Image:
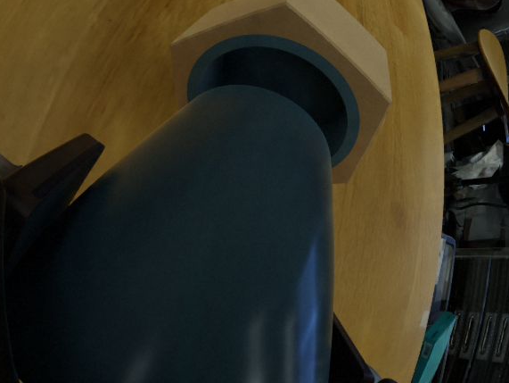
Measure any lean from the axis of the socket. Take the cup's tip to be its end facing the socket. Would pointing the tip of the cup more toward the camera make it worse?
No
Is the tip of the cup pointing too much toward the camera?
No
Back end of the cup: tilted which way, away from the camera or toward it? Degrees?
Toward the camera, 6°
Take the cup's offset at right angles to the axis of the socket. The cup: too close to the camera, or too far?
Too close
